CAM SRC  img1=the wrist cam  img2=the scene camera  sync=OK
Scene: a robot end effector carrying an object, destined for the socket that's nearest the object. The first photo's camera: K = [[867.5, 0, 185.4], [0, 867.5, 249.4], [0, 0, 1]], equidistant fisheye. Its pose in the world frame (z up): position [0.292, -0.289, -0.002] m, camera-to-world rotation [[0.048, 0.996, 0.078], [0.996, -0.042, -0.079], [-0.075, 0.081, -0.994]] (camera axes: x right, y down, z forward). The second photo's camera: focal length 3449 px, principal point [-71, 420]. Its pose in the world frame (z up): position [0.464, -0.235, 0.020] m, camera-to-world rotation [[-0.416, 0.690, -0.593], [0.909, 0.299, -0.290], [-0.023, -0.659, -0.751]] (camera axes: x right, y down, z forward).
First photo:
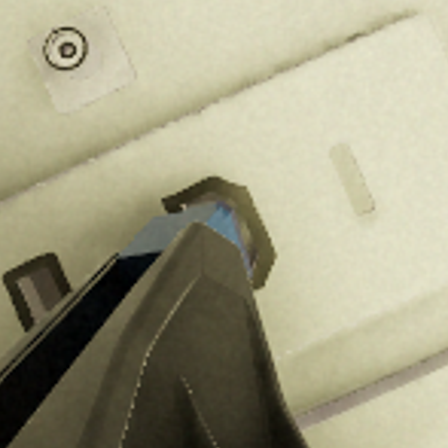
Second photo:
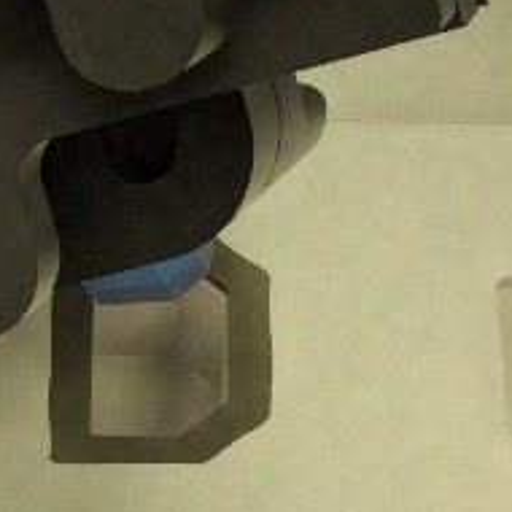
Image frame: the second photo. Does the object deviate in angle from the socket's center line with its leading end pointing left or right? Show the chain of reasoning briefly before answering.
Leading end at [169, 200]
10 mm back along its center line: [117, 124]
If it were straight, that would be at [173, 95]
The difference has a component of 54.9 px left
At about 14.76 px/mm, that's 54.9 / 14.76 = 3.7 mm
Its tail end leans asin(3.7 / 10) = 22° that way, so its leading end points right
Answer: Right
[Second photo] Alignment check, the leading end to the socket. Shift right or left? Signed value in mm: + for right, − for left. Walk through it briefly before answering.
Leading end at [169, 200], socket at [160, 341]
Gap along the axis ≈ 14.9 mm
Pushed straight in, it lands at [163, 343]
Its miss has a component of 3.3 px right
Scale that way ≈ 13.66 px/mm
Offset = 3.3 / 13.66 = 0.2 mm
Answer: -0.2
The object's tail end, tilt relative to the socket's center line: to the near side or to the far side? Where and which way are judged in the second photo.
Near side
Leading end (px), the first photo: [222, 244]
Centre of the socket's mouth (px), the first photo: [223, 238]
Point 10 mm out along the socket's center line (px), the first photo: [222, 242]
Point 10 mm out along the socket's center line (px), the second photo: [163, 246]
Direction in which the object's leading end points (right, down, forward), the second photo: [0.41, 0.46, 0.79]
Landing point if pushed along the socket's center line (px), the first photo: [225, 238]
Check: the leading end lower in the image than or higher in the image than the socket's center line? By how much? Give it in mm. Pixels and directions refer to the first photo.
0.0 mm
